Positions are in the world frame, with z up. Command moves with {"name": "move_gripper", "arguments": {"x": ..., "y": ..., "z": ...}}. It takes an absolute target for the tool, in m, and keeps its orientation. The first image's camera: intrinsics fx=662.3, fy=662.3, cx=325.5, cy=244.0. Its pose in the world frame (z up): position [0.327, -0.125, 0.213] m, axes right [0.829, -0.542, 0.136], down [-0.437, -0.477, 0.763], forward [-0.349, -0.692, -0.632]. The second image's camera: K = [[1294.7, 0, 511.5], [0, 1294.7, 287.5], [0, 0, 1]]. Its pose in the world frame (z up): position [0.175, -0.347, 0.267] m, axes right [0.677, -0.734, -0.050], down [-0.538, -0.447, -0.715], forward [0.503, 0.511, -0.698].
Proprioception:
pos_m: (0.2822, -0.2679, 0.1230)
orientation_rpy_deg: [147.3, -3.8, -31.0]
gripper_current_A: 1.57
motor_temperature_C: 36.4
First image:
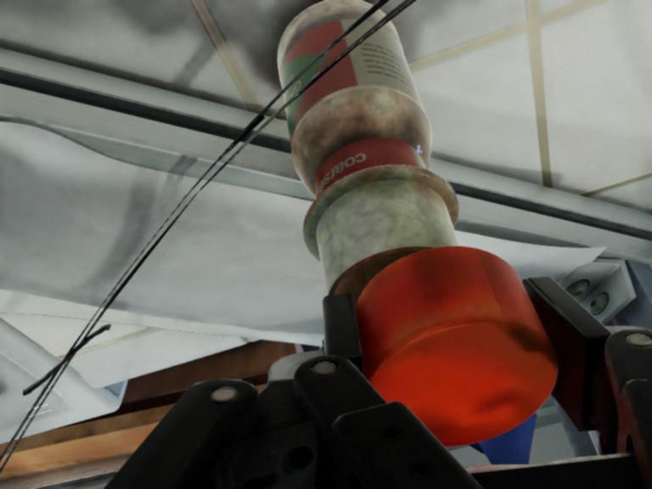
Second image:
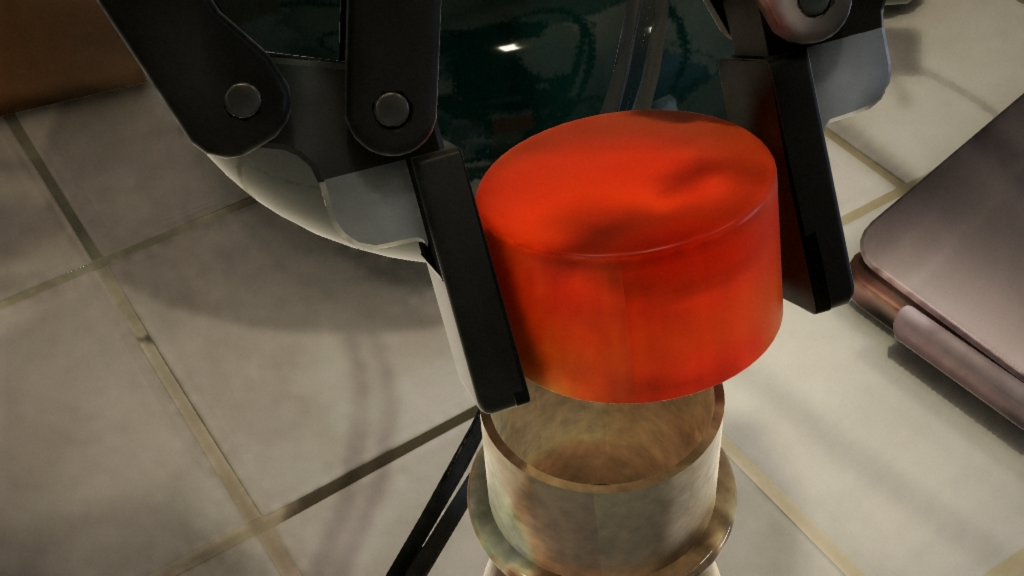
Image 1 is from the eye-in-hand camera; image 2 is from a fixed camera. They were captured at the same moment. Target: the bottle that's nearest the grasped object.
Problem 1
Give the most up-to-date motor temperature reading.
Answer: 36.4 C
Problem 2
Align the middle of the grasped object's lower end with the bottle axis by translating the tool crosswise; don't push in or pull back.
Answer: {"name": "move_gripper", "arguments": {"x": 0.2734, "y": -0.2676, "z": 0.1230}}
